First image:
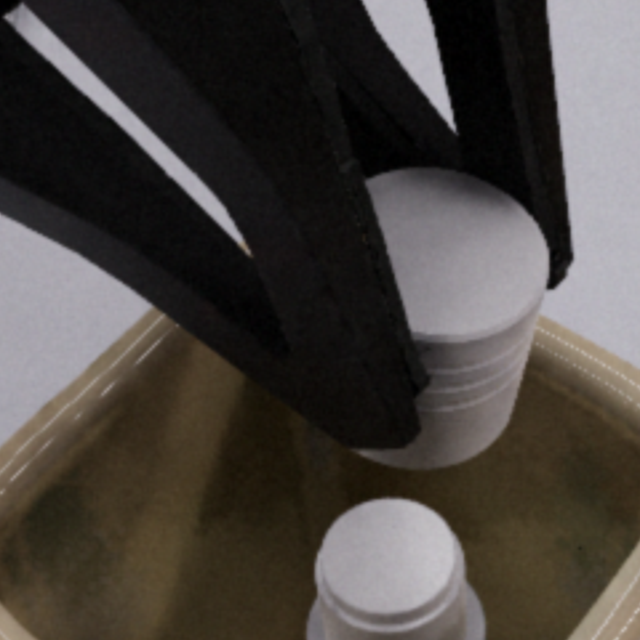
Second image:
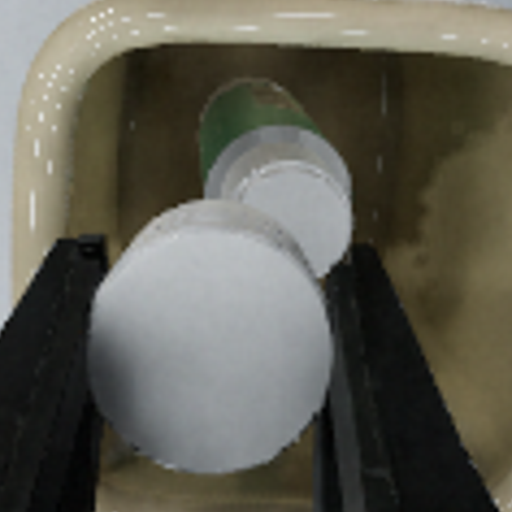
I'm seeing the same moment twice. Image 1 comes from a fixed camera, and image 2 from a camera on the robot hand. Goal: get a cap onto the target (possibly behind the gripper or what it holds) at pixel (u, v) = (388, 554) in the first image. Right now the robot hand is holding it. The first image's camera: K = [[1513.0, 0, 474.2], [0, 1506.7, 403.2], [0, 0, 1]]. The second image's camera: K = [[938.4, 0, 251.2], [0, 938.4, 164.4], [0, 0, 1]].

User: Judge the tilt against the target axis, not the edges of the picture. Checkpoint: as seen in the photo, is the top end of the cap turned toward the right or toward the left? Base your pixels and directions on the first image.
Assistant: right

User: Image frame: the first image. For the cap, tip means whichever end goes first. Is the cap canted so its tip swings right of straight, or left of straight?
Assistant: Left

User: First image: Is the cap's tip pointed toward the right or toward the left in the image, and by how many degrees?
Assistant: Toward the left, 7.8°

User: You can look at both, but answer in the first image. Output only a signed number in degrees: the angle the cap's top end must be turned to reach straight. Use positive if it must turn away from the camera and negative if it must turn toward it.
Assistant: 2.4

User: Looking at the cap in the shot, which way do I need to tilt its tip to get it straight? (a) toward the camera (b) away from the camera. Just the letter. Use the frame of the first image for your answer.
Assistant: a

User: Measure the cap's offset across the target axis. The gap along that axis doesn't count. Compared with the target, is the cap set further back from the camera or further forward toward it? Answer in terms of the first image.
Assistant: Further back

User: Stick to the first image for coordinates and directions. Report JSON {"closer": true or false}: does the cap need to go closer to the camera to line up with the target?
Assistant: {"closer": true}

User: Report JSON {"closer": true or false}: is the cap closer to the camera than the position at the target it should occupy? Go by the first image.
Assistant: {"closer": false}

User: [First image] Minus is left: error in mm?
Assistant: 4.7 mm

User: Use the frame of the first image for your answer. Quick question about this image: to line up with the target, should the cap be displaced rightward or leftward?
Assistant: It should be displaced leftward.
